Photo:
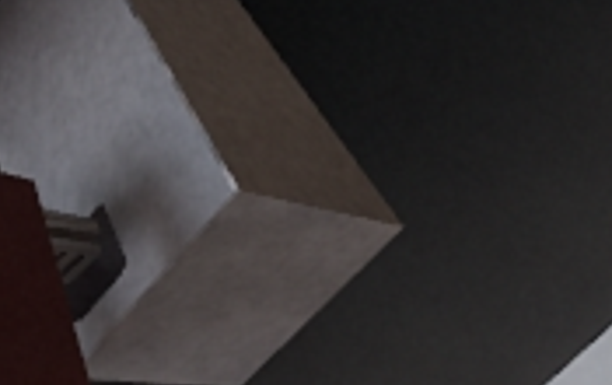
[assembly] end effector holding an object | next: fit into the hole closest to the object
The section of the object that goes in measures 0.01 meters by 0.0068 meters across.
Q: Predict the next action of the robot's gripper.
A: Twist the object 6° anticlockwise, as seen from its back end. Then slide it straight in.
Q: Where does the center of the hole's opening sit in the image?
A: (88, 263)
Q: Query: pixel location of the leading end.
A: (84, 251)
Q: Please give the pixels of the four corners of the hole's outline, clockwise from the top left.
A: (102, 201), (129, 266), (75, 327), (52, 260)
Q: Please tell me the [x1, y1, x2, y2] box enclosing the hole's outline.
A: [52, 201, 129, 327]
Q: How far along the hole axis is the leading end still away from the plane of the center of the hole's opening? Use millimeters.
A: 2.5 mm
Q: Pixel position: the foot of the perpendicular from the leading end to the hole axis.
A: (77, 261)
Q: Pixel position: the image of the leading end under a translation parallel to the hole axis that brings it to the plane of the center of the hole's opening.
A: (96, 253)
